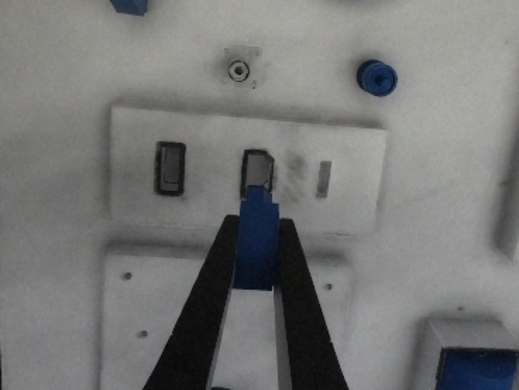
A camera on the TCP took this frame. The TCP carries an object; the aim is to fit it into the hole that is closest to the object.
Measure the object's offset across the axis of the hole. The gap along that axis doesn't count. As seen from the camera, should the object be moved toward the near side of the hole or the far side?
far

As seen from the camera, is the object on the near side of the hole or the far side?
near

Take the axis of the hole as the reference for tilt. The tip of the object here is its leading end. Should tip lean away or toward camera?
away

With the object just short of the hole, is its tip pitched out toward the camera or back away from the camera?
Out toward the camera
